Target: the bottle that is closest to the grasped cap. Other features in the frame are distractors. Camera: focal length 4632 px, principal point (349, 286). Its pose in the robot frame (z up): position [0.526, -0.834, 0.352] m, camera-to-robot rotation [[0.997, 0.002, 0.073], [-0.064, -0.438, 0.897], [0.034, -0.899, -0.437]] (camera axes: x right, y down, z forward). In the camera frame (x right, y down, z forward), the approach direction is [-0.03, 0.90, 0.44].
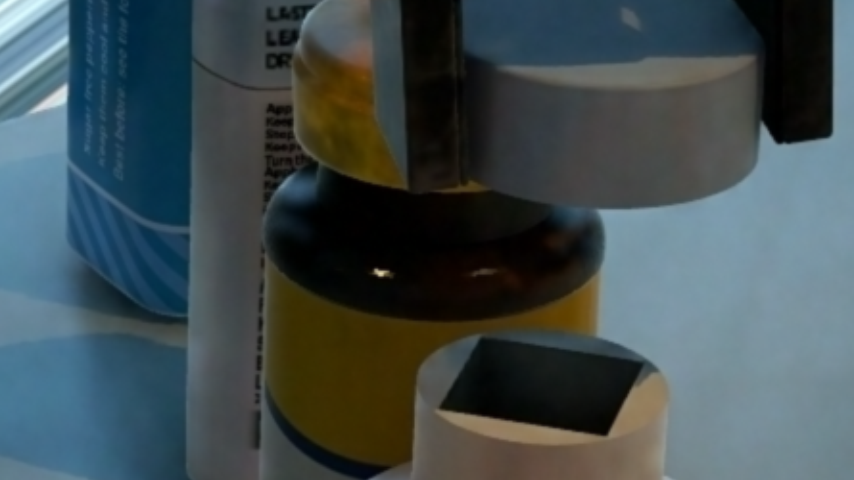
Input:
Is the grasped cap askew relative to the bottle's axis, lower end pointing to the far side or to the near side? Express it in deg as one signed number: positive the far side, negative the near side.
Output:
-2

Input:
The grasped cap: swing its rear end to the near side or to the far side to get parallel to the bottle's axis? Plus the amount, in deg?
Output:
2° to the near side

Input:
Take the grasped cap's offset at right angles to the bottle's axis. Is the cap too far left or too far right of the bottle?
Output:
right

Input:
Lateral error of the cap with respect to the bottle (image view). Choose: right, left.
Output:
Right

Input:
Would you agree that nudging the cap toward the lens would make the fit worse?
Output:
No

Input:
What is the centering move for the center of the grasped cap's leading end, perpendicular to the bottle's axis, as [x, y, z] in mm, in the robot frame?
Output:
[-5.9, -8.0, 0.0]

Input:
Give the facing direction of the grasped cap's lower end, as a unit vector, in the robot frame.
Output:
[0.00, -0.03, -1.00]

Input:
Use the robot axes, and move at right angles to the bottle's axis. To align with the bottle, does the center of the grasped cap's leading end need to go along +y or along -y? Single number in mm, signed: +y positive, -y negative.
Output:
-8.0

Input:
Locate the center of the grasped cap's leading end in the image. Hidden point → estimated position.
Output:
(596, 144)

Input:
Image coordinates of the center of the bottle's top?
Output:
(542, 385)

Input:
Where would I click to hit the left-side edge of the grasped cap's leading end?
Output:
(434, 136)

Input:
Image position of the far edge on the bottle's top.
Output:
(546, 328)

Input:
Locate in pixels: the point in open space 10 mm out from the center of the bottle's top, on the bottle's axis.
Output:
(546, 311)

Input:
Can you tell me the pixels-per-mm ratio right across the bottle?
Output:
8.2

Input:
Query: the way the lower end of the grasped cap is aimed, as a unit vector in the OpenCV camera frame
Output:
[-0.03, 0.91, 0.41]

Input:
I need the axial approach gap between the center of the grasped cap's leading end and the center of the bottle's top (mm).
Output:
28.7

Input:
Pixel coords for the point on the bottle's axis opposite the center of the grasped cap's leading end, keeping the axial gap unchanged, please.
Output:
(555, 172)

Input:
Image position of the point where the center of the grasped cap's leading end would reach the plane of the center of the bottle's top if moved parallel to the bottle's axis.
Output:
(583, 355)
